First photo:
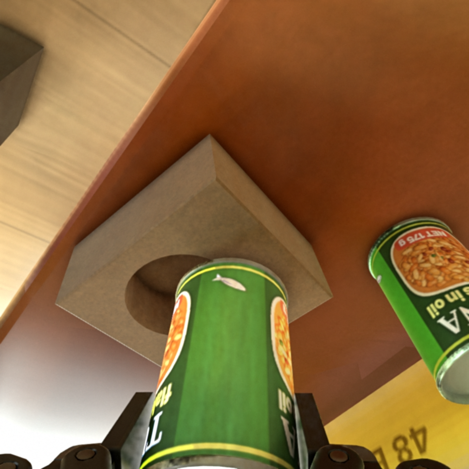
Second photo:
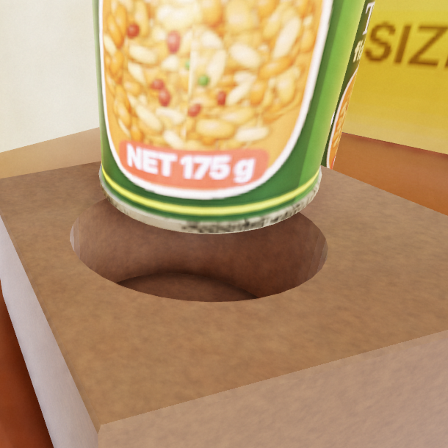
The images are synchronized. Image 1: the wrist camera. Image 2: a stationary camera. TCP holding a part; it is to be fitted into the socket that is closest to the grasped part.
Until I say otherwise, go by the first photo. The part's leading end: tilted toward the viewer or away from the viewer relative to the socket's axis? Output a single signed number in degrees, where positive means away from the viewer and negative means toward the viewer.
0

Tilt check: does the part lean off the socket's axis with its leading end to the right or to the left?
Right

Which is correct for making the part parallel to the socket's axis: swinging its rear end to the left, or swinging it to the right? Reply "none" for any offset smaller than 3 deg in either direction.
Right

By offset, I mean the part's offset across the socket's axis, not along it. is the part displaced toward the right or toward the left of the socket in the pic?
toward the right

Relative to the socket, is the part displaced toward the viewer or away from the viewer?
Toward the viewer

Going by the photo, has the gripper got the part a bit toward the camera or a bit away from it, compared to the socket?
A bit toward the camera, 1 mm.
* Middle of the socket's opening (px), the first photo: [182, 298]
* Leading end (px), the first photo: [231, 300]
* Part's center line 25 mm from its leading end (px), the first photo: [229, 341]
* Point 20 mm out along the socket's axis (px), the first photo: [182, 330]
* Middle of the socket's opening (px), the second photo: [189, 230]
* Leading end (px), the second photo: [202, 174]
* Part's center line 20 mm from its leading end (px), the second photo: [209, 98]
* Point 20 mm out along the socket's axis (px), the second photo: [197, 144]
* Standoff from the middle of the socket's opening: 5 mm
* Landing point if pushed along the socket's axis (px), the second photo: [200, 190]
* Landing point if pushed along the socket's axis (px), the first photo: [230, 293]
